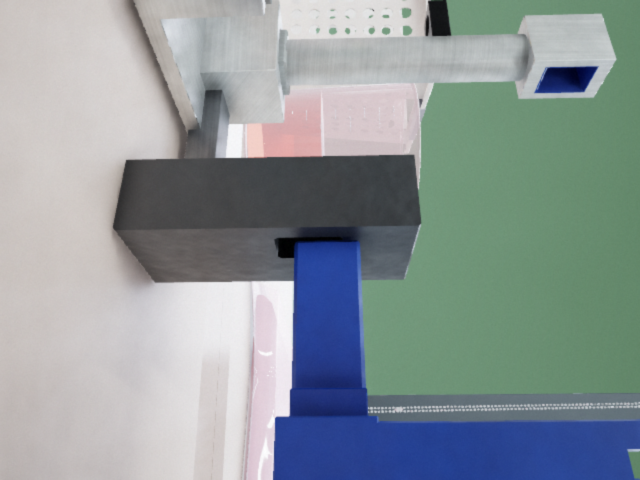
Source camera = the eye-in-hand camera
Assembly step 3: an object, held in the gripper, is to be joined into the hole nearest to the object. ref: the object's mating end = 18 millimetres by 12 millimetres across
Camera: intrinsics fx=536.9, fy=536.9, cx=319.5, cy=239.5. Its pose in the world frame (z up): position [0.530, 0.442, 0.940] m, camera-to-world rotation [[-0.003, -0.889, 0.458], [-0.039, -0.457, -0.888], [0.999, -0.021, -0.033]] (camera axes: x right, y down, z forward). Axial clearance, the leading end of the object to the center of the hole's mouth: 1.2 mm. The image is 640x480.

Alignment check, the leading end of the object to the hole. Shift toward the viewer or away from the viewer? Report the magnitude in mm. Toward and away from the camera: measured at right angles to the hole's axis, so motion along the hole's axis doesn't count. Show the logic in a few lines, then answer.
Leading end at [327, 248], hole at [309, 247]
Gap along the axis ≈ 1.2 mm
Pushed straight in, it lands at [327, 245]
Its miss has a component of 2.9 px toward the viewer
Scale that way ≈ 1.56 px/mm
Offset = 2.9 / 1.56 = 1.9 mm
=> 1.9 mm away
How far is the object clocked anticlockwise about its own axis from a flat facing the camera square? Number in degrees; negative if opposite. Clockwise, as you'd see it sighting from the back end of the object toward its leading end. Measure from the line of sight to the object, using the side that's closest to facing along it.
1
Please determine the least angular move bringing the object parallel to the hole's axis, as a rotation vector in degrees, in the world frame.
[0, 0, 0]
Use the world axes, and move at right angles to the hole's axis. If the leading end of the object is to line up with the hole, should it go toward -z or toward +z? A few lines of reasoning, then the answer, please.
Move to the right ≈ -5.1 mm, along [0.00, -0.04, 1.00]
Move away from the viewer ≈ 1.8 mm, along [0.00, -1.00, -0.04]
z: -5.1 × 1.0 + 1.8 × -0.04 = -5.2 mm
=> -z
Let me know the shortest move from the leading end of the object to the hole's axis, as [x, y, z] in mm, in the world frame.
[0.0, -1.6, -5.2]
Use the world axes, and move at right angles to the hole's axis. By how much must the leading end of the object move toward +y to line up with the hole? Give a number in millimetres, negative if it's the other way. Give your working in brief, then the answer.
Move to the right ≈ -5.1 mm, along [0.00, -0.04, 1.00]
Move away from the viewer ≈ 1.8 mm, along [0.00, -1.00, -0.04]
y: -5.1 × -0.04 + 1.8 × -1.0 = -1.6 mm
=> -1.6
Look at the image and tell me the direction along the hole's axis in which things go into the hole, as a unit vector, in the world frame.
[1.00, 0.00, 0.00]
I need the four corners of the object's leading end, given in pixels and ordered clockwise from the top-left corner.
[294, 239], [359, 238], [358, 257], [297, 258]
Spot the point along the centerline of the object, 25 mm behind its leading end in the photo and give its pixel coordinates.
[328, 334]
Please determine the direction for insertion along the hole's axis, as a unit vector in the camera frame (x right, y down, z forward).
[0.00, -0.89, 0.46]
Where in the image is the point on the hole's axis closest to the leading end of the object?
[309, 251]
